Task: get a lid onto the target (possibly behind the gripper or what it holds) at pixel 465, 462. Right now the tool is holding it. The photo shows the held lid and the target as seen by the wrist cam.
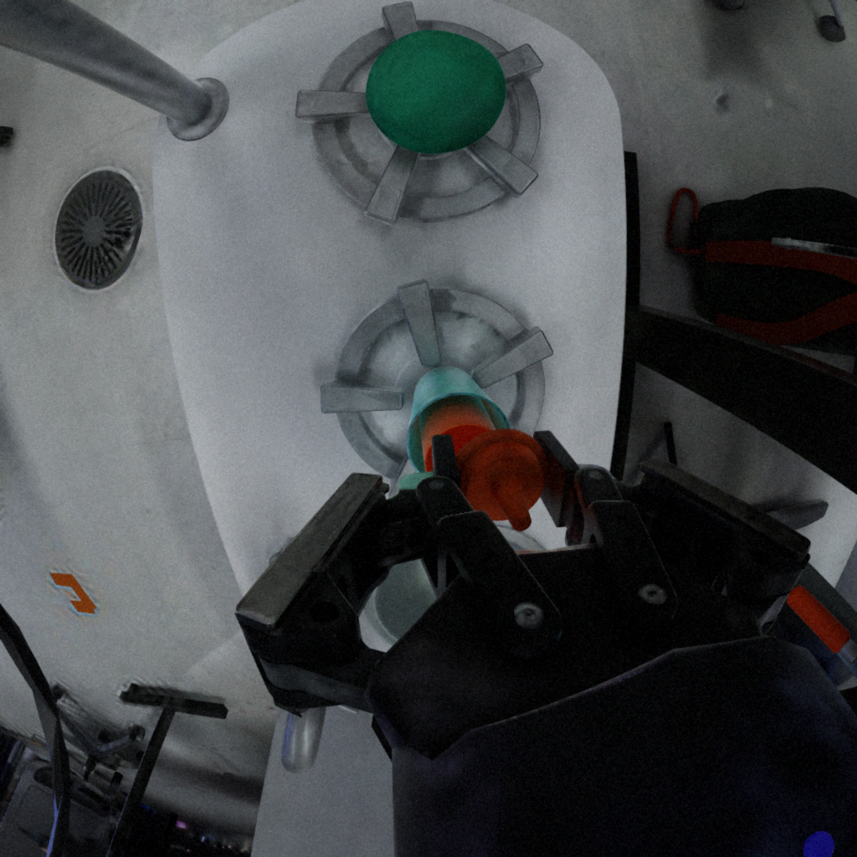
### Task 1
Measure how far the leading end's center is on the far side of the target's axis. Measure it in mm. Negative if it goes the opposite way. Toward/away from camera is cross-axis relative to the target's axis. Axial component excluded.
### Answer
-6.1
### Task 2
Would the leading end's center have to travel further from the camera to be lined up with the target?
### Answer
yes
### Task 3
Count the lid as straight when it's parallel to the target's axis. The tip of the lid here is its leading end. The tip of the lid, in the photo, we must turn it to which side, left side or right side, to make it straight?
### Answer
right
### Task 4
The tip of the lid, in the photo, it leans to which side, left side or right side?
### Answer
left
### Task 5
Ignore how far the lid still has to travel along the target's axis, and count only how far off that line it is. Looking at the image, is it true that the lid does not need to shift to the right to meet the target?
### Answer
Yes
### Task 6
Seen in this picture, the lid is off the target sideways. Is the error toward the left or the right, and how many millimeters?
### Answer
Toward the right, 10.8 mm
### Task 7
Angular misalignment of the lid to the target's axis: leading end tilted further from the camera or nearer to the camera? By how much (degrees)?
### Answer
4.7 degrees nearer
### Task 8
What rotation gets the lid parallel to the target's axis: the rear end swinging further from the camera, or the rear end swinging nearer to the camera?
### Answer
nearer
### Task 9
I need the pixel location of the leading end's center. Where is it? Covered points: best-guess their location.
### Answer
(498, 472)
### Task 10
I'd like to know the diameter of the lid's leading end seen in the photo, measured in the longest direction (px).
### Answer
98
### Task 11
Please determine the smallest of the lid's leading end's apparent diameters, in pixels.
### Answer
80
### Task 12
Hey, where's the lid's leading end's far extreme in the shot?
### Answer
(509, 508)
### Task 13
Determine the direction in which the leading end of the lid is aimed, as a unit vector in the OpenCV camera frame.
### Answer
[-0.11, -0.44, 0.89]
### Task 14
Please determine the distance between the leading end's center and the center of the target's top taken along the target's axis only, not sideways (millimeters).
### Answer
27.3
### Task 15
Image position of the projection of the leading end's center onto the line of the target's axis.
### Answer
(474, 495)
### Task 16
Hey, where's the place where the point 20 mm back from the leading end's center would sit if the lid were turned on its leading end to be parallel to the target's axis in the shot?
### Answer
(510, 501)
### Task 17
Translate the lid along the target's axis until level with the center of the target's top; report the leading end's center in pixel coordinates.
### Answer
(486, 441)
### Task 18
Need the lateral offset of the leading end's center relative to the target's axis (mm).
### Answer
12.4
